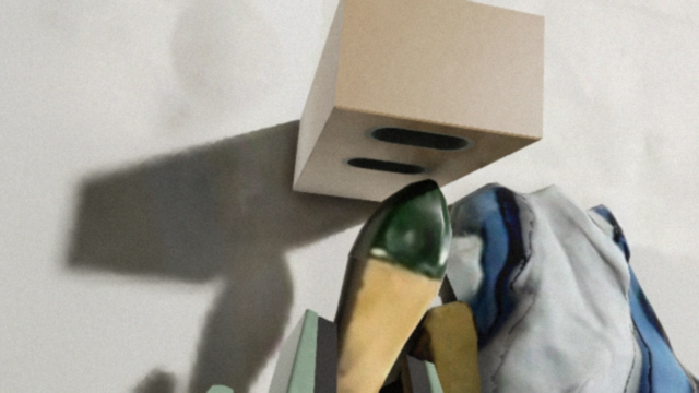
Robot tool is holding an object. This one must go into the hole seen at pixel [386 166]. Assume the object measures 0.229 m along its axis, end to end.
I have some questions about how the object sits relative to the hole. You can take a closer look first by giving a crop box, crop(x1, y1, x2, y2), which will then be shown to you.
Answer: crop(250, 60, 580, 390)
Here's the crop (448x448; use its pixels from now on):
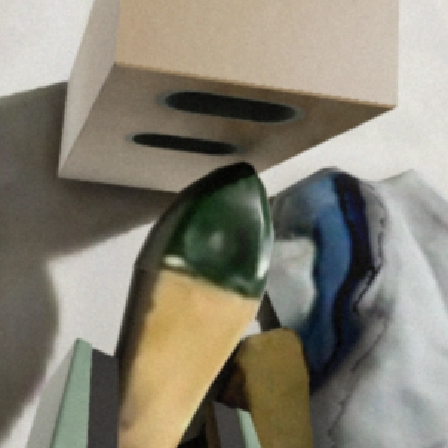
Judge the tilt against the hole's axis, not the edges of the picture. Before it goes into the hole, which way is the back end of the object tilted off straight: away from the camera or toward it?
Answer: The back end is tilted 5° toward the camera.
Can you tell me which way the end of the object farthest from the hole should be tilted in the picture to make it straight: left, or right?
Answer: Right
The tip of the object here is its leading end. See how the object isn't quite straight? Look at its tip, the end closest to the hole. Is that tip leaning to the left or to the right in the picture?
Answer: Right
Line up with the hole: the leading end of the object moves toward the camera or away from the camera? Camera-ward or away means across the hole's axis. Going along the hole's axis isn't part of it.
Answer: Toward
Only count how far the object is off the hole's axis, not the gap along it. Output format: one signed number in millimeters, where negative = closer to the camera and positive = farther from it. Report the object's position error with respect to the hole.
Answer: 9.3
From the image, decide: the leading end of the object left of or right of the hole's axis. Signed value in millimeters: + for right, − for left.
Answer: 18.0
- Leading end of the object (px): (247, 164)
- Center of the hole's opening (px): (185, 144)
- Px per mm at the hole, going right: 3.5
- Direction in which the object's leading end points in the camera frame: [0.41, -0.89, 0.22]
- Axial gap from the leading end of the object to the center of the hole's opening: 2.6 mm
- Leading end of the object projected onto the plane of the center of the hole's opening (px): (247, 156)
